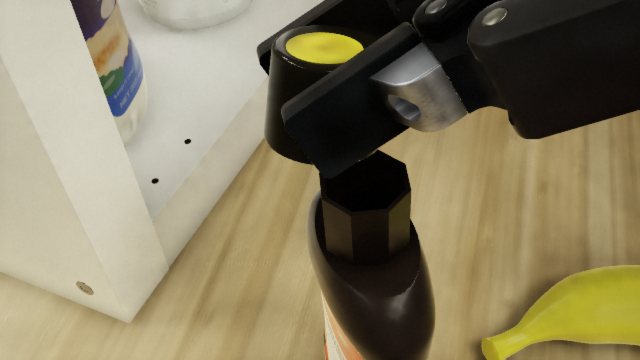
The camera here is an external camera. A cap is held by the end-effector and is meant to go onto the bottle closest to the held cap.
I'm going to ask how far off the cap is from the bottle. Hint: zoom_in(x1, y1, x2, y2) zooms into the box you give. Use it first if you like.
zoom_in(180, 0, 450, 270)
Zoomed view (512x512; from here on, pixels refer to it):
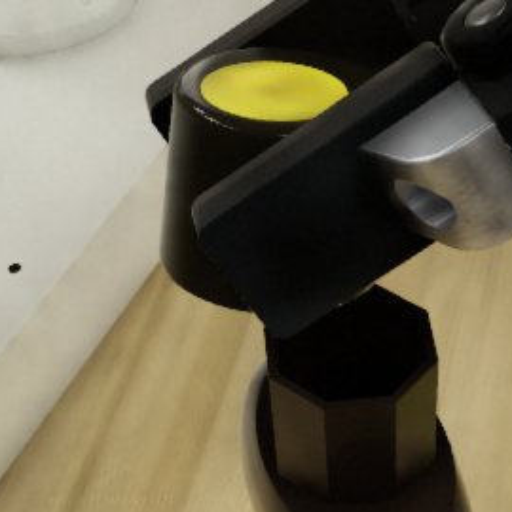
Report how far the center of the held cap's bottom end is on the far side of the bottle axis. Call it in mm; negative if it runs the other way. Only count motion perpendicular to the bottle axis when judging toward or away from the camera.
6.6
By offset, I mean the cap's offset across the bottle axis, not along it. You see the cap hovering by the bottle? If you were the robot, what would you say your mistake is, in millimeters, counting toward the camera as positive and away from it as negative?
-6.6 mm
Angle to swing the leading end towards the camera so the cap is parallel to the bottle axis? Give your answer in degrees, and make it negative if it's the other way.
-13
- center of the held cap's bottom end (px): (270, 256)
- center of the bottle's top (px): (349, 343)
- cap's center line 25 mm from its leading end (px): (280, 93)
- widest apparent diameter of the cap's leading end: 223 px
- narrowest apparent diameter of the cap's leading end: 111 px
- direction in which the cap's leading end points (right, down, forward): [-0.05, 0.83, 0.55]
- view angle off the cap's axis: 60°
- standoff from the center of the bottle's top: 12.2 mm
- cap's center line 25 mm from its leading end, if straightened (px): (258, 114)
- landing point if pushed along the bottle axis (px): (276, 316)
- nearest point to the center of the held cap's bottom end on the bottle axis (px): (347, 283)
